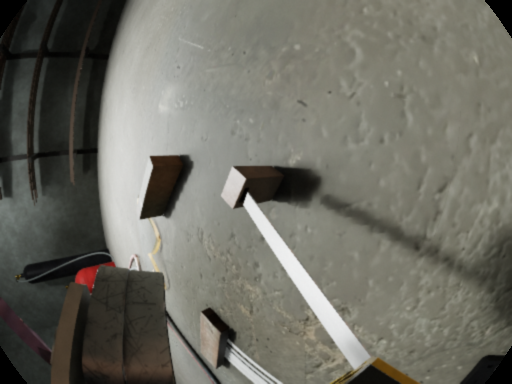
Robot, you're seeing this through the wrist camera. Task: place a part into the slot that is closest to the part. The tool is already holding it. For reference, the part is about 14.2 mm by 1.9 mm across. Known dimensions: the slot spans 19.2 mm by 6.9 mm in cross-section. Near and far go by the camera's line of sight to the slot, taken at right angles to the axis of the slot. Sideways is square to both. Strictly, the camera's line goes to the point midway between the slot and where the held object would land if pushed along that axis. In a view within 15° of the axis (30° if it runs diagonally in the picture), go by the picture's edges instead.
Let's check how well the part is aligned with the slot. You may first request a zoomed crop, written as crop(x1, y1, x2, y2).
crop(190, 160, 290, 260)
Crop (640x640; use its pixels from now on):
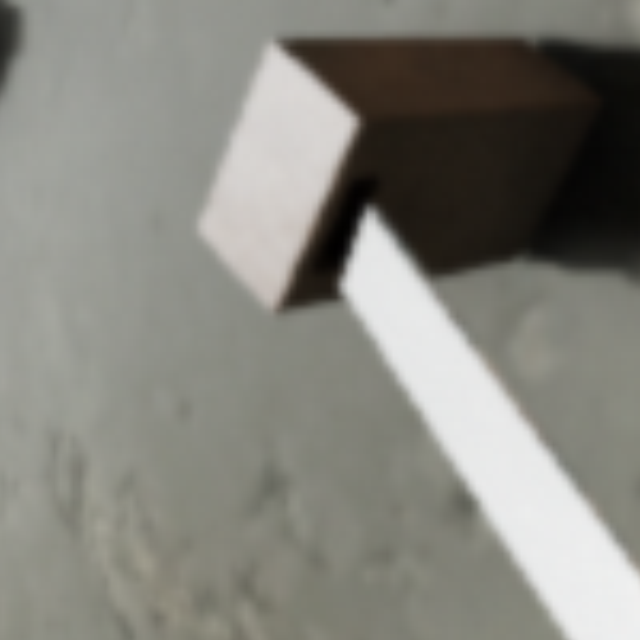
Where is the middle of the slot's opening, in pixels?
[345, 225]
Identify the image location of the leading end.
[359, 248]
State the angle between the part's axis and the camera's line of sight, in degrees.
37°
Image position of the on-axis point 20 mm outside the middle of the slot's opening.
[426, 304]
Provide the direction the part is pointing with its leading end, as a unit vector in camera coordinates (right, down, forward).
[-0.38, -0.47, 0.80]
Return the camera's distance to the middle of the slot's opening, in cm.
21.1 cm
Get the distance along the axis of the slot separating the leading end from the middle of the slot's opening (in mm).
9 mm
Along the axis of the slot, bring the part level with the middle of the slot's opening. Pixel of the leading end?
[325, 215]
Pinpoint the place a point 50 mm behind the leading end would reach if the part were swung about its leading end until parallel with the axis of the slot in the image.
[588, 470]
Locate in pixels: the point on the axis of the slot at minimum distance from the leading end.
[378, 258]
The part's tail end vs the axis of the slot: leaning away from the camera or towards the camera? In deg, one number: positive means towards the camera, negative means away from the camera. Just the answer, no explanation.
24
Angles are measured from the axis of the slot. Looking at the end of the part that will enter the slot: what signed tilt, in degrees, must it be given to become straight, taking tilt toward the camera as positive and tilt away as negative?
24°
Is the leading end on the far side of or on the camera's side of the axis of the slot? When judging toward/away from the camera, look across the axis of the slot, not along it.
camera's side
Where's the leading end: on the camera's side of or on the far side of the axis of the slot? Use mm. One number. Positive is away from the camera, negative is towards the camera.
-7
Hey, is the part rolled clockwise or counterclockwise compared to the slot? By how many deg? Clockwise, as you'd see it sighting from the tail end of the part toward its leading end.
Hard to tell from this view: probably between 14° clockwise and 18° counterclockwise. I'd look again from closer, or from another side.
